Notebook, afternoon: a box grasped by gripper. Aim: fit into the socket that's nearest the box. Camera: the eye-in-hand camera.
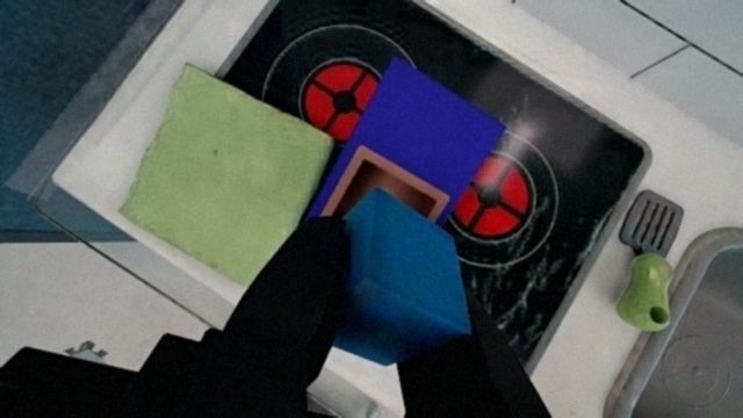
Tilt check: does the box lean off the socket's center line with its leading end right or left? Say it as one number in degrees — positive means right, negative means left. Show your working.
Leading end at (384, 238)
20 mm back along its center line: (380, 296)
If it were straight, that would be at (388, 265)
The difference has a component of 7.4 px left
At about 4.05 px/mm, that's 7.4 / 4.05 = 1.8 mm
Its back end leans asin(1.8 / 20) = 5° that way, so its leading end points right
Answer: 5

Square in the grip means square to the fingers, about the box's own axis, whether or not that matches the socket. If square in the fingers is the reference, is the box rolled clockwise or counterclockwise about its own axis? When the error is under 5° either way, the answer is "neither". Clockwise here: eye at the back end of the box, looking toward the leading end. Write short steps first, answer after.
Across its leading end, its midline runs from (344, 214) to (419, 259)
Square in the fingers, that would run from (340, 218) to (423, 256)
So it's rolled about 8° clockwise
Answer: clockwise

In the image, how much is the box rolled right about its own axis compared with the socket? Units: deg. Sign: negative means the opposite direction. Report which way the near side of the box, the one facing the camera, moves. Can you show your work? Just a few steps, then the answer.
Across its leading end, its midline runs from (344, 214) to (419, 259)
Matched to the socket, that would run from (340, 219) to (424, 255)
So it's rolled about 9° right
Answer: 9

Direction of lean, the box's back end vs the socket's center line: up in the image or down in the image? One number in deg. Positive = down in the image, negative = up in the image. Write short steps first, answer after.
Leading end at (384, 238)
20 mm back along its center line: (380, 296)
If it were straight, that would be at (388, 265)
The difference has a component of 36.5 px down in the image
At about 3.72 px/mm, that's 36.5 / 3.72 = 9.8 mm
Its back end leans asin(9.8 / 20) = 29° that way, so its leading end points up in the image
Answer: 29
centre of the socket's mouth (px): (379, 216)
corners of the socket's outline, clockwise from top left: (363, 157), (438, 201), (393, 270), (322, 232)
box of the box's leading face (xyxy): [318, 182, 455, 278]
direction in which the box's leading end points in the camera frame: [0.08, -0.67, 0.74]
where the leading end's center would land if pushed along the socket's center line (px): (380, 217)
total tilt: 30°
